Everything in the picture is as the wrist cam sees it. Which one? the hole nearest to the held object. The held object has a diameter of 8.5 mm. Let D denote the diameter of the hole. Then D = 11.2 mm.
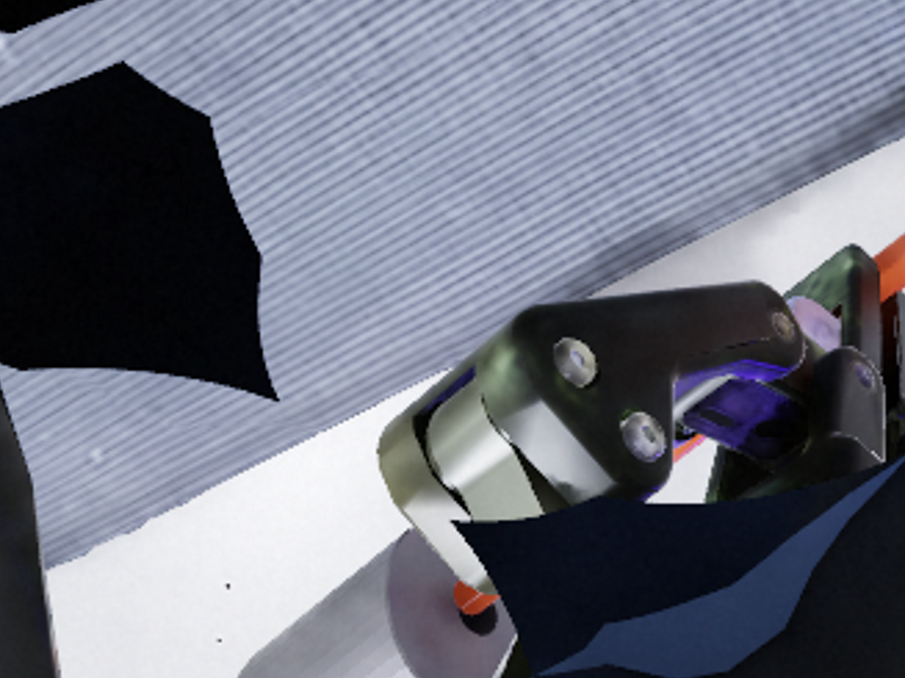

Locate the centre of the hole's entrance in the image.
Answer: [477, 611]
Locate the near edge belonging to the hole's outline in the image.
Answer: [463, 622]
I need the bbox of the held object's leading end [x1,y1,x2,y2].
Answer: [453, 579, 483, 615]
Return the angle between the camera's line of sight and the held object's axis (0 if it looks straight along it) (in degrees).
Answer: 48
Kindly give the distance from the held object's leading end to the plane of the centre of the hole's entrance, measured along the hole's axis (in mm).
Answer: 1.5
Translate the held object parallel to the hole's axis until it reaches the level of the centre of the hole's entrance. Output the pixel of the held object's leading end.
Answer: [464, 600]
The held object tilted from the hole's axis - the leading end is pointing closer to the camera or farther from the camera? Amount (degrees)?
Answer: 0°
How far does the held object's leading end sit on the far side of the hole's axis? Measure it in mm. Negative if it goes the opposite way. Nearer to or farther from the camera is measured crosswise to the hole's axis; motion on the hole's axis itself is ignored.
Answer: -1.8
